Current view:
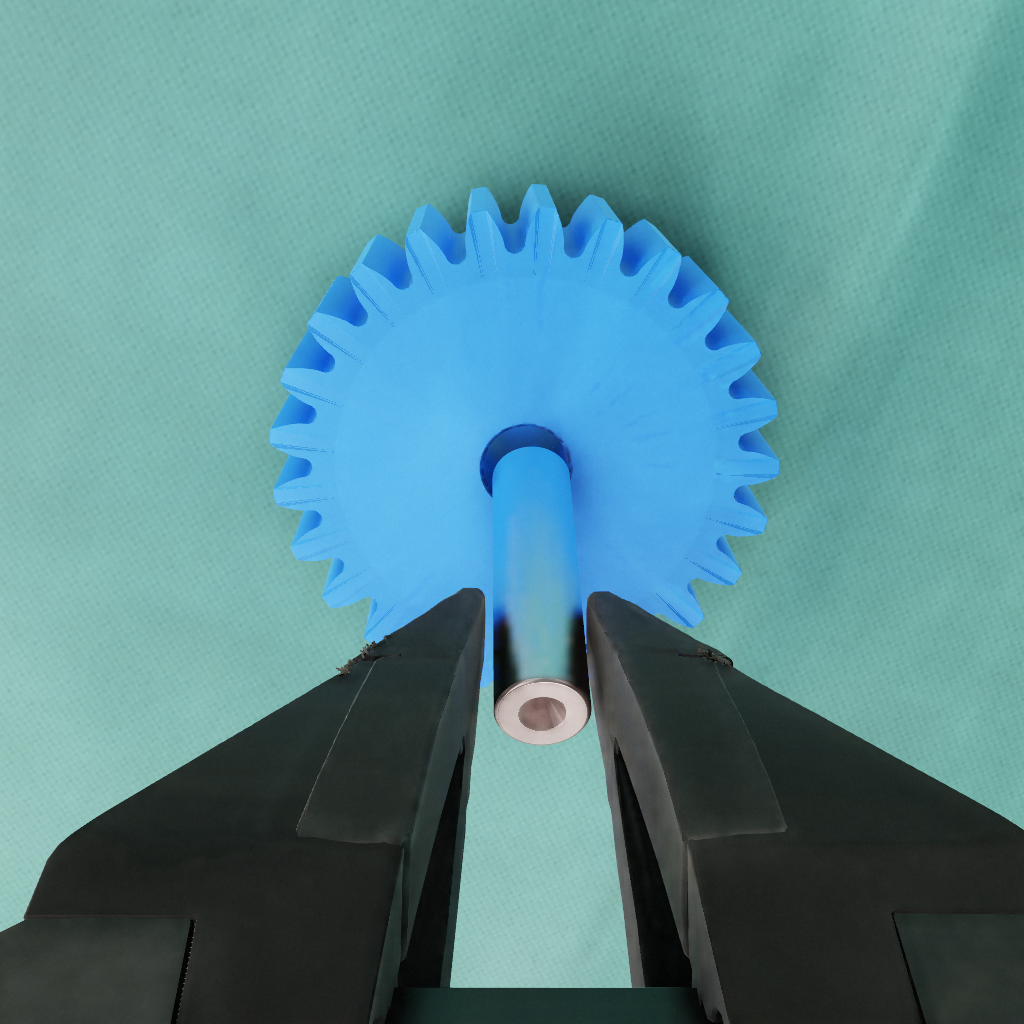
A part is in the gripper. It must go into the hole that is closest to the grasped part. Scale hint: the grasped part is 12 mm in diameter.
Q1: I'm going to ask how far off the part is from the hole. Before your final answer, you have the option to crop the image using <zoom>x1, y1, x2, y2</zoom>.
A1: <zoom>400, 390, 700, 690</zoom>
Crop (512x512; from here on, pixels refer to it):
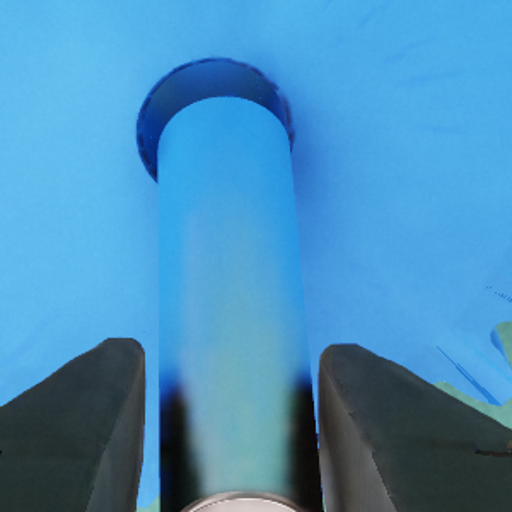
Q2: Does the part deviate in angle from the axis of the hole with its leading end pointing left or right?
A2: right
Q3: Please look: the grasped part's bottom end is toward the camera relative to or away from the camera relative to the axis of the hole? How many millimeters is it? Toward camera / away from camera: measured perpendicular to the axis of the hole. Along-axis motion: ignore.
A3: 0.1 mm away
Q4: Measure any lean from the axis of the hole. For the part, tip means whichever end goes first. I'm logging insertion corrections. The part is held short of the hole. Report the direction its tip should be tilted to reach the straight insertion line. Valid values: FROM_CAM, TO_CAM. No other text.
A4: FROM_CAM
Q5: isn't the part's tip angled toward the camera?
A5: yes
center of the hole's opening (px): (215, 133)
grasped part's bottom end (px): (223, 148)
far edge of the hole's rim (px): (222, 201)
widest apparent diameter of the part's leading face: 132 px
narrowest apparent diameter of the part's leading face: 107 px
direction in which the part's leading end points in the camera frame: [-0.02, -0.60, 0.80]
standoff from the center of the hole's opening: 4.1 mm
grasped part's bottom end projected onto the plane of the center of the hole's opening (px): (222, 133)
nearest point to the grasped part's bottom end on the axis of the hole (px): (216, 148)
